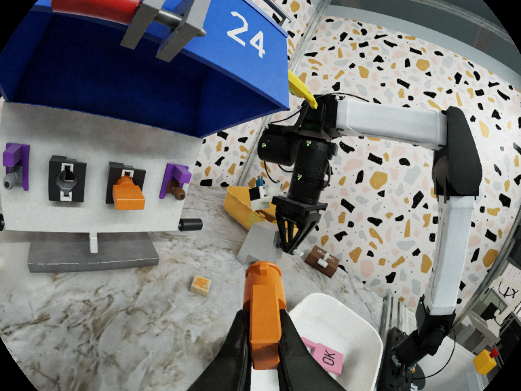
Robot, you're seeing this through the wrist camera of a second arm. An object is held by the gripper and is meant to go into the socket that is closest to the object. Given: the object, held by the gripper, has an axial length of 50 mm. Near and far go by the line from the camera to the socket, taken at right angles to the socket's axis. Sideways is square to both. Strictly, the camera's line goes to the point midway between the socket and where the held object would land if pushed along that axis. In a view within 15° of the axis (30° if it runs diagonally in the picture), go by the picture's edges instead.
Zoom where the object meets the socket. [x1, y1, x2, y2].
[240, 190, 340, 290]
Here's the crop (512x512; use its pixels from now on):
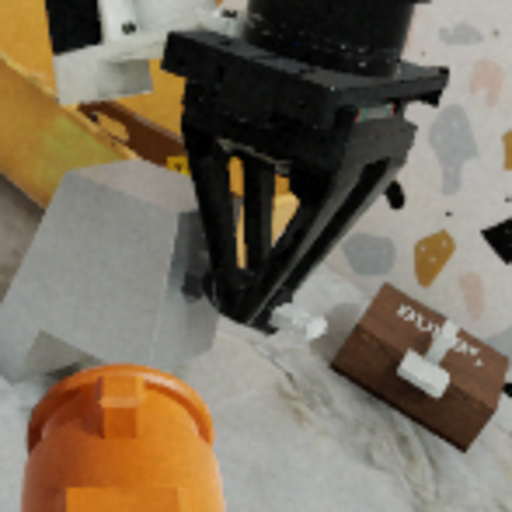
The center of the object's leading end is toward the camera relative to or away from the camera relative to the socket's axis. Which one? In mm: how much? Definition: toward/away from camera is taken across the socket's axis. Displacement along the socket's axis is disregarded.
Hard to tell from this view: probably between 0.0 mm and 12.0 mm away. I'd look again from closer, or from another side.
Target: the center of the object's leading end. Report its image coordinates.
[206, 280]
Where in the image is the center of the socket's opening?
[198, 277]
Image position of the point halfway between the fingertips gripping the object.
[248, 312]
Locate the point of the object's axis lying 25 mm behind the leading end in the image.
[261, 305]
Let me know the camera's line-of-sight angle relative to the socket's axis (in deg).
63
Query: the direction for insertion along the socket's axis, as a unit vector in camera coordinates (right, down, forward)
[-0.78, -0.21, 0.60]
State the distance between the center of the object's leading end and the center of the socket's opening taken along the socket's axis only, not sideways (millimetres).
1.3
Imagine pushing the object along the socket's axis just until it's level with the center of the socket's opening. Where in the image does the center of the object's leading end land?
[203, 279]
